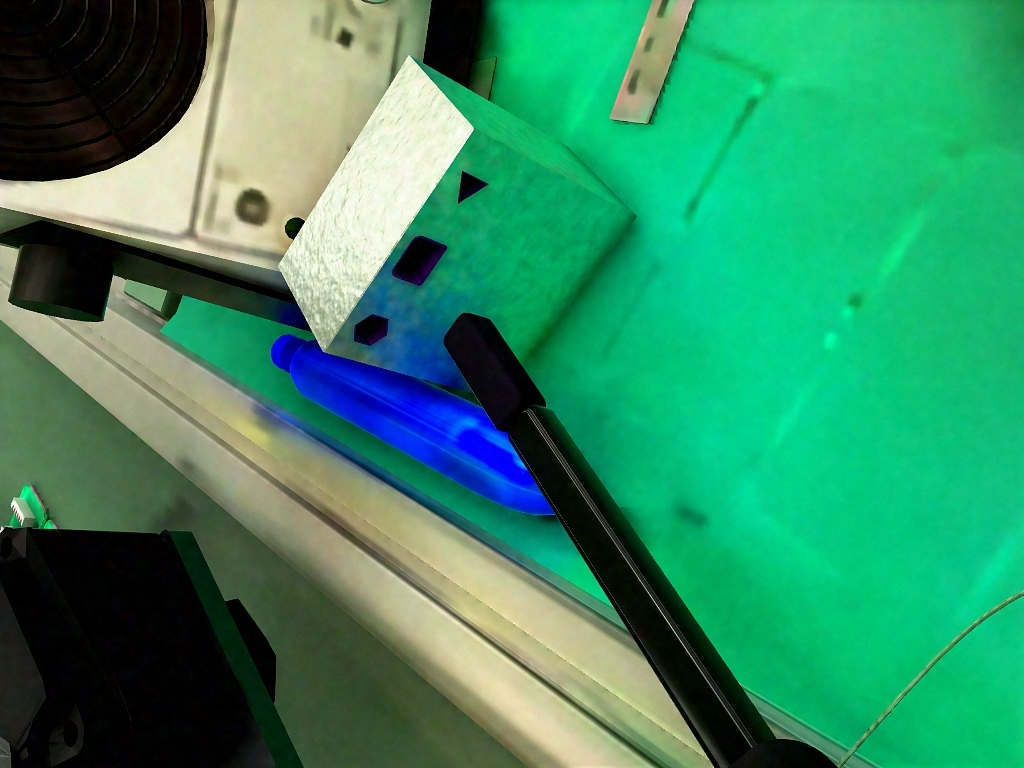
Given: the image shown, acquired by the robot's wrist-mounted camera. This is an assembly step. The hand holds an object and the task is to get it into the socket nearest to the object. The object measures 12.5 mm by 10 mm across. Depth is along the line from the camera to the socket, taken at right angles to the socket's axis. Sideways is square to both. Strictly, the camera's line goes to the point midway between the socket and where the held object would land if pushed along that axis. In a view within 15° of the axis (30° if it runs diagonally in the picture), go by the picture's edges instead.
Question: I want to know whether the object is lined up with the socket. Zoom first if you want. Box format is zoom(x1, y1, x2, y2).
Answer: zoom(330, 200, 580, 450)
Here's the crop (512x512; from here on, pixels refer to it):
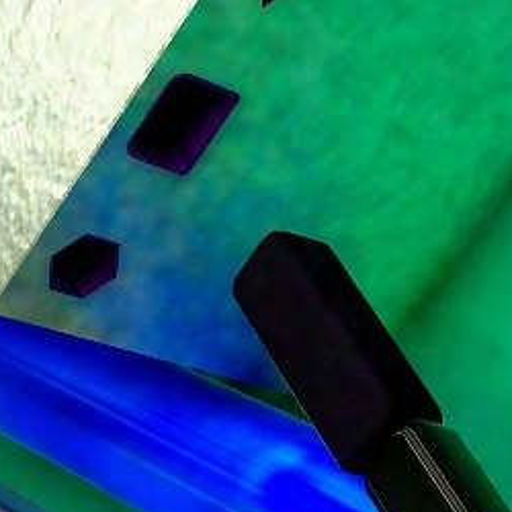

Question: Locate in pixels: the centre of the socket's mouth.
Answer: x=181, y=124

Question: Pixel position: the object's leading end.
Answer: x=271, y=260

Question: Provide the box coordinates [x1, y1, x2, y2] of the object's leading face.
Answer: [222, 220, 320, 298]

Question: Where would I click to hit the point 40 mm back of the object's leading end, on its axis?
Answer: x=404, y=463

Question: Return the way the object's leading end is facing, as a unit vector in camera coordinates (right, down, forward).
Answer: [-0.44, -0.67, 0.59]

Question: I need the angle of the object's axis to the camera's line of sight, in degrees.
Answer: 49°

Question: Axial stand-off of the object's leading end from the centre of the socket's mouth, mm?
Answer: 30.4 mm

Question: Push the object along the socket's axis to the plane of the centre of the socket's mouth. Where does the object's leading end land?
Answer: x=185, y=135

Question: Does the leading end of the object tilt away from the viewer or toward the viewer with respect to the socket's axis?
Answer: Toward

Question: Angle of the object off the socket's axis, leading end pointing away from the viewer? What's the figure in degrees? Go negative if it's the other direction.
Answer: -2

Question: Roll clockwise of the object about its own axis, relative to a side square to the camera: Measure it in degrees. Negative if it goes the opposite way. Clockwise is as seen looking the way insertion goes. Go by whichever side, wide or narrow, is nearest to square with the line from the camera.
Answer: -30

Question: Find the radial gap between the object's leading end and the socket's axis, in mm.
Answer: 2.3 mm
